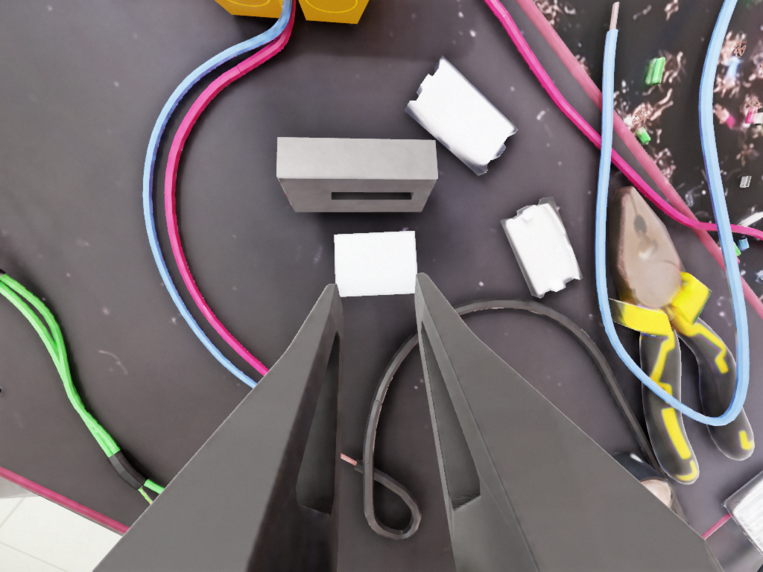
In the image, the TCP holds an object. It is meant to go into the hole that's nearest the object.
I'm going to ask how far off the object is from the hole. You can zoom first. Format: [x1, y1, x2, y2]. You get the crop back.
[300, 150, 470, 320]
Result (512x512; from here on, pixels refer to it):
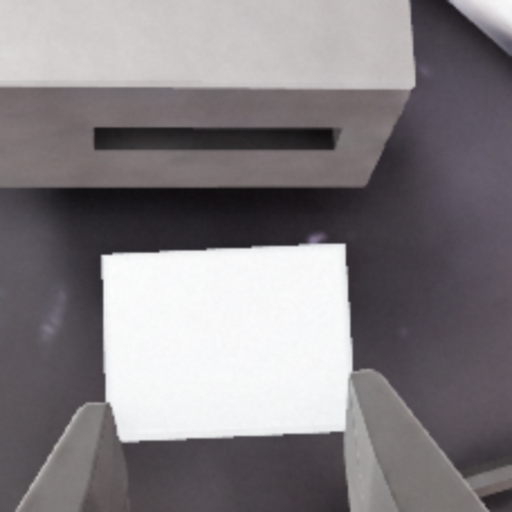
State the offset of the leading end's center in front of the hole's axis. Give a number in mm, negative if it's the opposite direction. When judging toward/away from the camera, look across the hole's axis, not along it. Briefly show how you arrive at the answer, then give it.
Leading end at x=223, y=252, hole at x=216, y=139
Gap along the axis ≈ 17.5 mm
Pushed straight in, it lands at x=219, y=112
Its miss has a component of 27.1 px toward the viewer
Scale that way ≈ 4.01 px/mm
Offset = 27.1 / 4.01 = 6.8 mm
Final answer: 6.8
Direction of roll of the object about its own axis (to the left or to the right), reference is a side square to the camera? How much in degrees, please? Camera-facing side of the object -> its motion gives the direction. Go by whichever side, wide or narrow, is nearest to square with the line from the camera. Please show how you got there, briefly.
Across its leading end, its midline runs from x=104, y=258 to x=343, y=246
Square to the camera, that would run from x=103, y=257 to x=343, y=247
So it's rolled about 1° to the left
Final answer: 1 degree left
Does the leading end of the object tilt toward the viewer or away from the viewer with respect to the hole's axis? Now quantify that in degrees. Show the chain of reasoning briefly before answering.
Leading end at x=223, y=252
20 mm back along its center line: x=231, y=424
If it were straight, that would be at x=229, y=423
The difference has a component of 1.1 px away from the viewer
At about 1.46 px/mm, that's 1.1 / 1.46 = 0.8 mm
Its back end leans asin(0.8 / 20) = 2° that way, so its leading end points toward the viewer
Final answer: 2 degrees toward
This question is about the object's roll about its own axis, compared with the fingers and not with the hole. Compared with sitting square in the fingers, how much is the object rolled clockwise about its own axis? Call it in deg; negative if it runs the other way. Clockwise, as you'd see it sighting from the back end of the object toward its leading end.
0
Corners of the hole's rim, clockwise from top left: x=89, y=127, x=342, y=128, x=334, y=150, x=94, y=150
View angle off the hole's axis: 63 degrees
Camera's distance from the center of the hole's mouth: 11.8 cm
